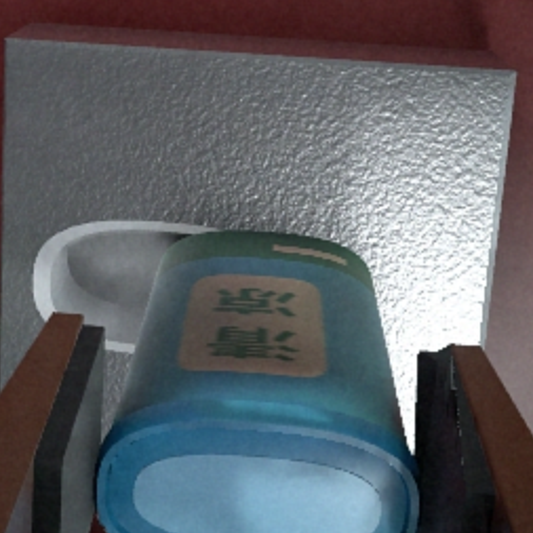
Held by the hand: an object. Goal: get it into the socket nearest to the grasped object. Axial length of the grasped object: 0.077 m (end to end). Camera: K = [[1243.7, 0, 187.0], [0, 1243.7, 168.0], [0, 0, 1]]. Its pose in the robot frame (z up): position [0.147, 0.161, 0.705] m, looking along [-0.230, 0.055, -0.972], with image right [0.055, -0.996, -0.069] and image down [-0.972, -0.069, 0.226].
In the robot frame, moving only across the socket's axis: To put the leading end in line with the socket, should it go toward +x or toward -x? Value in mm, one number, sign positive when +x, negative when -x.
-2.6

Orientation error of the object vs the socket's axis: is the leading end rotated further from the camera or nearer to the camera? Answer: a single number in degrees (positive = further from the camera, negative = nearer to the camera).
-1.3

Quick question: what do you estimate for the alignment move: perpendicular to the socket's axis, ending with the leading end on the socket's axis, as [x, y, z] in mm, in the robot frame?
[-2.6, 19.3, 0.0]

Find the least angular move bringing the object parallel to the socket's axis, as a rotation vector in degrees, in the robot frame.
[0, 1, 0]

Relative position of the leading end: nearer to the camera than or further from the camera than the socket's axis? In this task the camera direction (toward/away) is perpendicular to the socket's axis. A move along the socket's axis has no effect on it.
Nearer

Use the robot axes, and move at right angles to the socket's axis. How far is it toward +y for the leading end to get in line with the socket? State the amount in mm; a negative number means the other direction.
19.3

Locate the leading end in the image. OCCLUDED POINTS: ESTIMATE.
[264, 286]

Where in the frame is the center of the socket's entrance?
[158, 289]

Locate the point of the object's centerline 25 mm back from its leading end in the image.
[262, 339]

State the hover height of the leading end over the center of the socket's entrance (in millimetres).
1.7

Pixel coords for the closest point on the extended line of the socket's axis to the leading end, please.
[157, 292]

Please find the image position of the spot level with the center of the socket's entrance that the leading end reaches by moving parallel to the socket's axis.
[264, 283]
